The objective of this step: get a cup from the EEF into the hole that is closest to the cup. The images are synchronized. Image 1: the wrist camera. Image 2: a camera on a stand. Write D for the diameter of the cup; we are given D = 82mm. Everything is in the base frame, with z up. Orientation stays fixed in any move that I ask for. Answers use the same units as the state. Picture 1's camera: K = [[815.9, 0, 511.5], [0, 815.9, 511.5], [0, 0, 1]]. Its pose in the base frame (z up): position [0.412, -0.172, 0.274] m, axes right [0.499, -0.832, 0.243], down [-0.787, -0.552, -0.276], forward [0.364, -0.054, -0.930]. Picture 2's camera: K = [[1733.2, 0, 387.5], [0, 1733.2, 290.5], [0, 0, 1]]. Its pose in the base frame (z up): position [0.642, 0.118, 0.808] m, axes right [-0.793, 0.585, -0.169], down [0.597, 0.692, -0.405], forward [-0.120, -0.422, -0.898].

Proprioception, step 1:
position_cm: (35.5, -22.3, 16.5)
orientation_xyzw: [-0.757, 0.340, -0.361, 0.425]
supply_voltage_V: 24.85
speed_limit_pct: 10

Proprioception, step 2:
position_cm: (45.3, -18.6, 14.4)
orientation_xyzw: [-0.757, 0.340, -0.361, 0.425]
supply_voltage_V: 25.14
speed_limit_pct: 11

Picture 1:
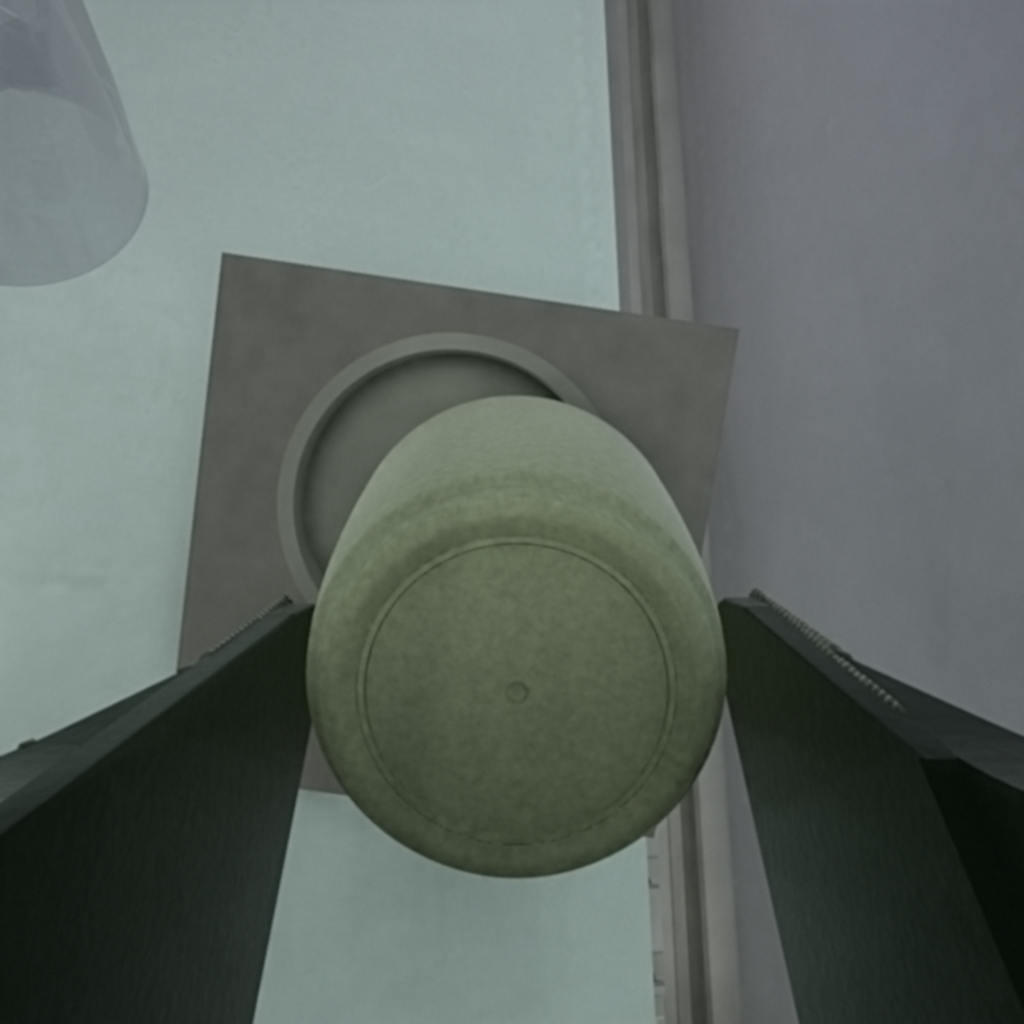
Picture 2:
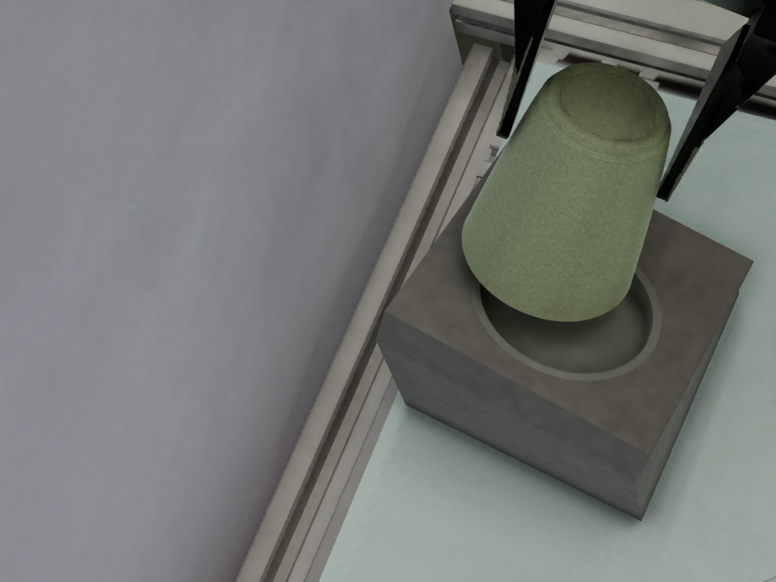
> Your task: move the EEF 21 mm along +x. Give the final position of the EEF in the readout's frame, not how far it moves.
(47.4, -18.6, 14.4)
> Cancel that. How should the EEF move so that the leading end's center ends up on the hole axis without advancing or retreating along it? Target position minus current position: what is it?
(0.1, 2.0, 0.0)
